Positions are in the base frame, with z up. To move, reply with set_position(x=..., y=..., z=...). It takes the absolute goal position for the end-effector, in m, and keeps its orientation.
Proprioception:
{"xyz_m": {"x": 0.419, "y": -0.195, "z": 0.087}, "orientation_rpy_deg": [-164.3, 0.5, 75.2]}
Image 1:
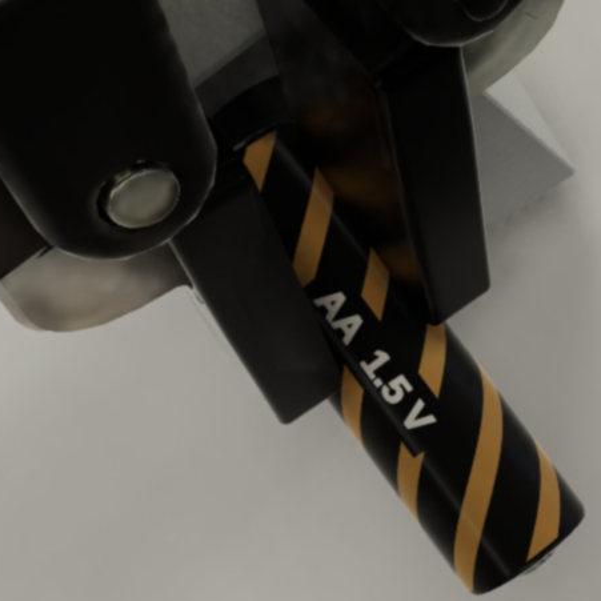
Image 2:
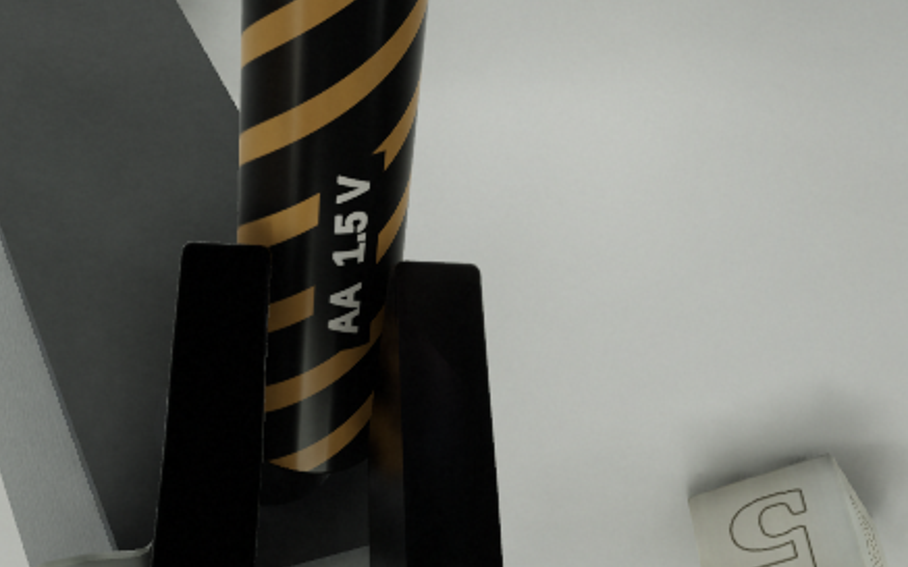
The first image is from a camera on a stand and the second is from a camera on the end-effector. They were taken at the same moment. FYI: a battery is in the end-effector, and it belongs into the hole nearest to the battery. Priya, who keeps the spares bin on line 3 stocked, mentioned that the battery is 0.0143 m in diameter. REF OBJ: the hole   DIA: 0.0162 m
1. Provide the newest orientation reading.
[-164.3, 0.5, 75.2]
